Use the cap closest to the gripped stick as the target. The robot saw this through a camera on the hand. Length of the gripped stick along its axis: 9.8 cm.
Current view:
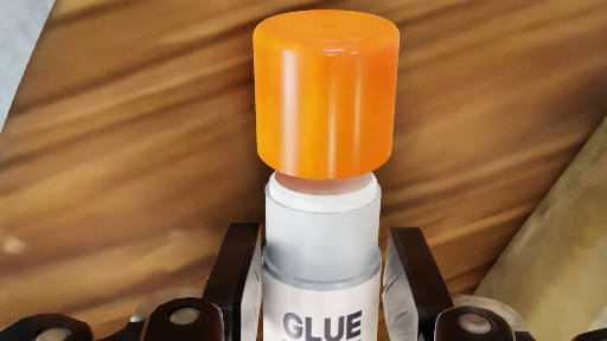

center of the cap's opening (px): [324, 147]
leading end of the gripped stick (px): [323, 174]
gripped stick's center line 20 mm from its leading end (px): [321, 257]
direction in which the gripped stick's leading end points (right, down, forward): [0.00, -0.92, -0.38]
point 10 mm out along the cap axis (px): [324, 190]
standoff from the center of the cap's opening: 6.2 mm
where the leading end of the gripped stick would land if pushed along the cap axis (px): [323, 147]

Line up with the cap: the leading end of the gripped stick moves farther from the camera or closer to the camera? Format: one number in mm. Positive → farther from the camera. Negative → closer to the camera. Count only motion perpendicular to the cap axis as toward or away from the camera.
-0.1

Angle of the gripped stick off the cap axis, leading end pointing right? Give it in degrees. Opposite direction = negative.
+0.3

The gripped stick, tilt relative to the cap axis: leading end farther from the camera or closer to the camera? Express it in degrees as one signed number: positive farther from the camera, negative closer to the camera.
+5.7

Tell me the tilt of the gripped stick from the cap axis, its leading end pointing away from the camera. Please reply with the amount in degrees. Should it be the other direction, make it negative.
+5.7
